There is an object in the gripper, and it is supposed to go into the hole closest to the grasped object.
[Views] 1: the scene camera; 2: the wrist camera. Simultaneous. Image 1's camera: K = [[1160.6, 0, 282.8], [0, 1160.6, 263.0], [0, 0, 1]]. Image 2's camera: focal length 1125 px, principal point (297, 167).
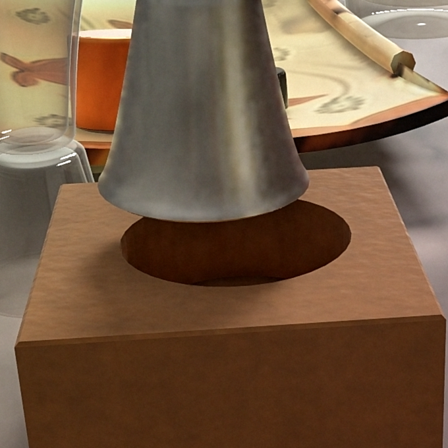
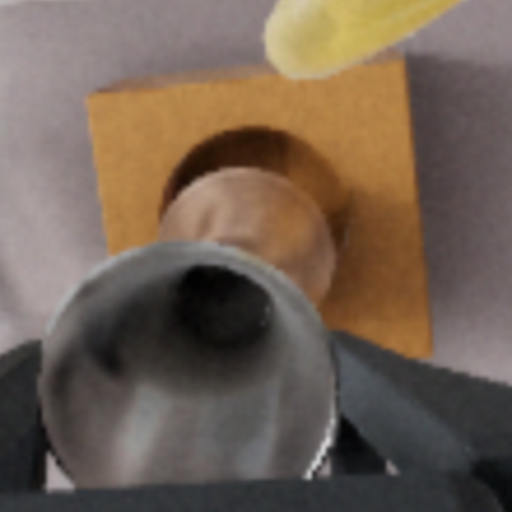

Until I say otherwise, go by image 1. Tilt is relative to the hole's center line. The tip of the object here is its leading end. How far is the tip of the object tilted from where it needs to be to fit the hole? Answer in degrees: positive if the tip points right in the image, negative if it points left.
-2°
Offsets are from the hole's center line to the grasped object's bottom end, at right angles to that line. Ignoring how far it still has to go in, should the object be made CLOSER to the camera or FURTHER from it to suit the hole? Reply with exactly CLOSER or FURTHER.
CLOSER
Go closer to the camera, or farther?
Closer.
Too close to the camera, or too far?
Too far.
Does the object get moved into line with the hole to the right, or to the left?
right
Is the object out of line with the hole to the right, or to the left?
left
